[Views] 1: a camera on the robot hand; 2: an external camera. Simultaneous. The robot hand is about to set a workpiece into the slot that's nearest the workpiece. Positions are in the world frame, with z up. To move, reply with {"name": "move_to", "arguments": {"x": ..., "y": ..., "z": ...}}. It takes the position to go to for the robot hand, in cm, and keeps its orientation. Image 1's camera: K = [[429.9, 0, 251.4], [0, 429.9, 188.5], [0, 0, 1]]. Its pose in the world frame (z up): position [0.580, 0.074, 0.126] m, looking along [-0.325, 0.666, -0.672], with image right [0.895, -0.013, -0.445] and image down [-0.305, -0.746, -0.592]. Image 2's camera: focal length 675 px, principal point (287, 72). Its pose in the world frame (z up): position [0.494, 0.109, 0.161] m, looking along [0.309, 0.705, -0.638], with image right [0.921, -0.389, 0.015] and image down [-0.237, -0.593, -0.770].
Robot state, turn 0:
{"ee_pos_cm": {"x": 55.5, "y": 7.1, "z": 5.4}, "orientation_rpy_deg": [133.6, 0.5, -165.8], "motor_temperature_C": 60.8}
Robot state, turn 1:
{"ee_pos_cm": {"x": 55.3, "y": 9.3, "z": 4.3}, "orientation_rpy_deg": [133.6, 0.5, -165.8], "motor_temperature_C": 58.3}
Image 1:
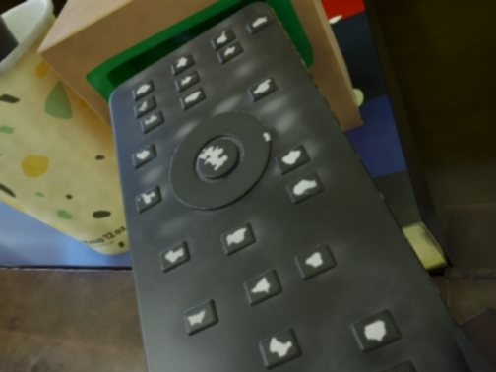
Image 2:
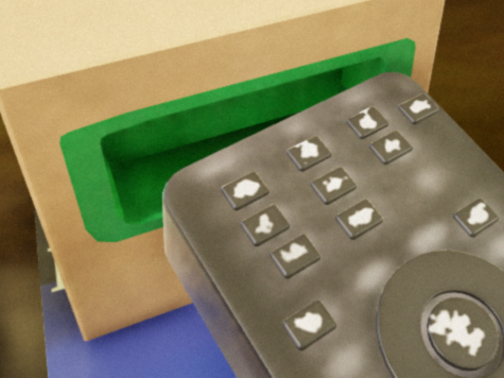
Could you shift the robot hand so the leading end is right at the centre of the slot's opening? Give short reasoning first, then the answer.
Now at {"x": 55.3, "y": 9.3, "z": 4.3}
Move by {"x": -0.3, "y": 0.7, "z": -0.3}
x: 55.3 - 0.3 = 55.0
y: 9.3 + 0.7 = 10.0
z: 4.3 - 0.3 = 4.0
Answer: {"name": "move_to", "arguments": {"x": 55.0, "y": 10.0, "z": 4.0}}
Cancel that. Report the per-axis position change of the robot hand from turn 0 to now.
{"x": -0.2, "y": 2.2, "z": -1.1}
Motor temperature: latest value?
58.3 C
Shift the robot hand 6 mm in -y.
{"name": "move_to", "arguments": {"x": 55.3, "y": 8.7, "z": 4.3}}
